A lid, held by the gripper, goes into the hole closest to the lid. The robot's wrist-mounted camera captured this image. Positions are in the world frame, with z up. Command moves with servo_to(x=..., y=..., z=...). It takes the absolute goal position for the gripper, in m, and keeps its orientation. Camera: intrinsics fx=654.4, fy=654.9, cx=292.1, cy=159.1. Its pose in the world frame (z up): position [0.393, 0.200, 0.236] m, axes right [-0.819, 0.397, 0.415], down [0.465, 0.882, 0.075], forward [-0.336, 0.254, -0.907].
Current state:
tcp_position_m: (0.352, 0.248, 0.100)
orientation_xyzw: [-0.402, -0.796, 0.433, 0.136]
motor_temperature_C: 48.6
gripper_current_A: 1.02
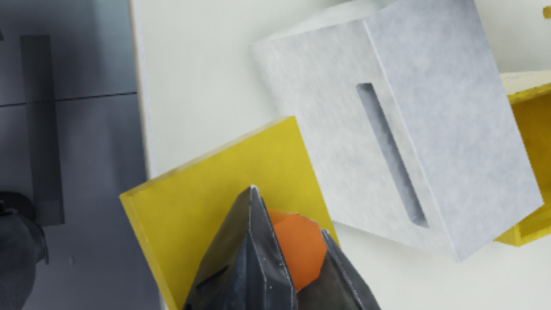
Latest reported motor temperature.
48.6 C
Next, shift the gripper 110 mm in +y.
servo_to(x=0.352, y=0.358, z=0.100)
